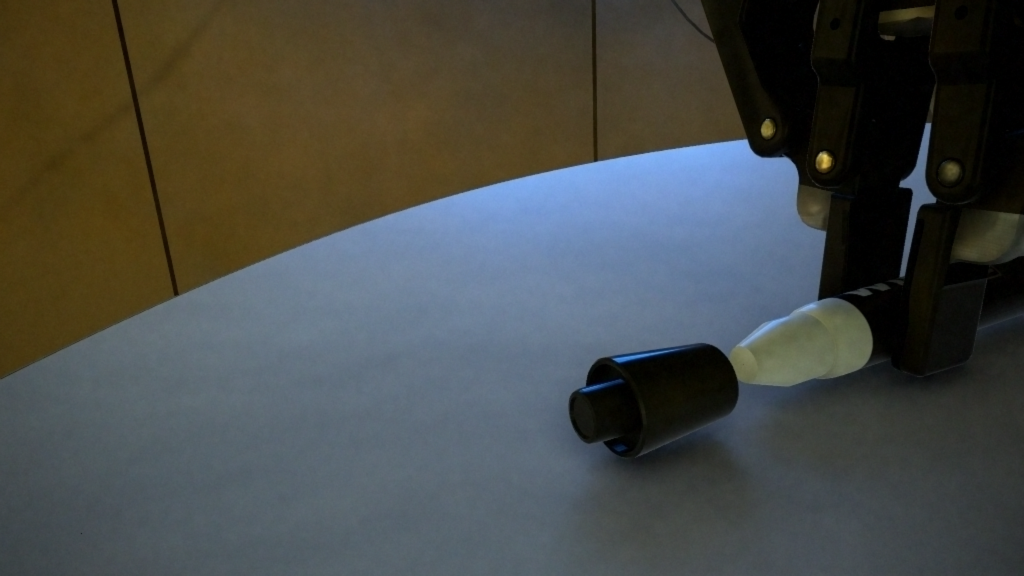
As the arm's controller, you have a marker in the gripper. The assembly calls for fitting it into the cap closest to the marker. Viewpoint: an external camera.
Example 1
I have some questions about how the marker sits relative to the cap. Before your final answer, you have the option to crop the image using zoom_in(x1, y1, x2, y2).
zoom_in(600, 260, 870, 530)
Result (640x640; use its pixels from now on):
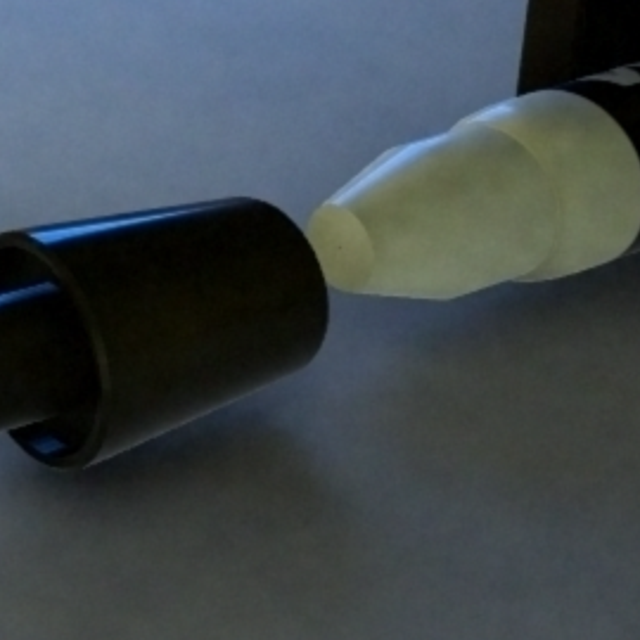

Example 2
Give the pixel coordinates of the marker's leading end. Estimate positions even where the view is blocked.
(339, 248)

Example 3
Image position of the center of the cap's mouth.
(261, 285)

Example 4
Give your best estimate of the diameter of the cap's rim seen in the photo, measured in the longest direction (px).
177 px

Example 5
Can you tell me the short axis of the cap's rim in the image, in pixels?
112 px

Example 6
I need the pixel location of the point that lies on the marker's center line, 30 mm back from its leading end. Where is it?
(575, 175)

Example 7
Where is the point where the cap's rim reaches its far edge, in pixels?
(209, 299)

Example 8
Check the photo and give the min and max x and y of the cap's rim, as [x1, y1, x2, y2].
[202, 199, 325, 370]

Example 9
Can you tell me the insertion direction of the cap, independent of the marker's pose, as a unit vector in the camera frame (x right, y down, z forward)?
[-0.89, 0.16, -0.42]

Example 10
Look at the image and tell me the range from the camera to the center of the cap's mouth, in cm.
14.1 cm

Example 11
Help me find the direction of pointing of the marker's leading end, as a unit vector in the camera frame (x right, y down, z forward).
[-0.89, 0.19, -0.41]

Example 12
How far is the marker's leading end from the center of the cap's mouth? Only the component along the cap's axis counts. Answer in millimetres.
11.2 mm

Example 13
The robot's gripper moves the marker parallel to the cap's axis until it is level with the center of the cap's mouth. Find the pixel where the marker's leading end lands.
(241, 275)

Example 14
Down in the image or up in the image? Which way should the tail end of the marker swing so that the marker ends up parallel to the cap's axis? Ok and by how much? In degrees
Down, 1°

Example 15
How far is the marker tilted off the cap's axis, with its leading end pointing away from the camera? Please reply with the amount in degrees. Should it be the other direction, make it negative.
1

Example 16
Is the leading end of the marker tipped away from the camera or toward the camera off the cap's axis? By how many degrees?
Away, 1°

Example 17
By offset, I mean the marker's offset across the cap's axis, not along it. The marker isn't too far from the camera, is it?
Yes, it is.

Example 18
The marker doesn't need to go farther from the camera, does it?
No, it doesn't.
